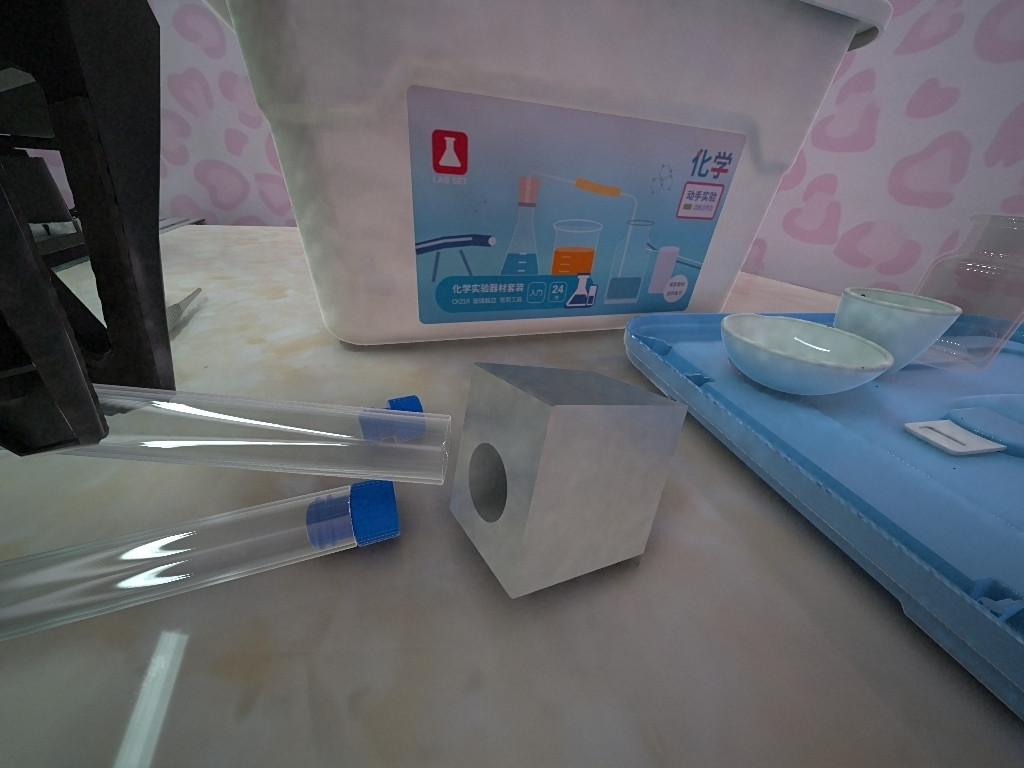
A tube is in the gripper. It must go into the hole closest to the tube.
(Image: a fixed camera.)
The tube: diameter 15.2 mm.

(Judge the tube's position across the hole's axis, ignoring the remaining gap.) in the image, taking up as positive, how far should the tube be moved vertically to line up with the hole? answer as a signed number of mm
-8 mm
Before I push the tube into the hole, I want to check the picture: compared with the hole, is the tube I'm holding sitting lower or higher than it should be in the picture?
higher
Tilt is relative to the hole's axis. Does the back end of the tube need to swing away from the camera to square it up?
No
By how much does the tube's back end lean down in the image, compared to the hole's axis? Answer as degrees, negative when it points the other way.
-10
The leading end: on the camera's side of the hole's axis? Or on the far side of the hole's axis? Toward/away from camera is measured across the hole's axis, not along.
Far side
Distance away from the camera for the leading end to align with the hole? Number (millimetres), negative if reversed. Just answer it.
-4
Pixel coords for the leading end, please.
[446, 449]
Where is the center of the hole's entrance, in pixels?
[486, 481]
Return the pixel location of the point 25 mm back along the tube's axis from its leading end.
[330, 439]
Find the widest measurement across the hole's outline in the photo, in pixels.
80
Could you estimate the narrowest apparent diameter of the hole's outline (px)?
38
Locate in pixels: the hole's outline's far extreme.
[468, 482]
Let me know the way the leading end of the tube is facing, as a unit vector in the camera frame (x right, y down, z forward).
[0.99, 0.10, 0.09]
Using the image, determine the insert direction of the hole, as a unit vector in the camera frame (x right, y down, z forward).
[0.83, 0.04, 0.55]
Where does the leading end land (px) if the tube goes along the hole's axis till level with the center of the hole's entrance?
[474, 447]
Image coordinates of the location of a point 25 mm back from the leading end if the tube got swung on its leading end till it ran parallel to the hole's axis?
[320, 458]
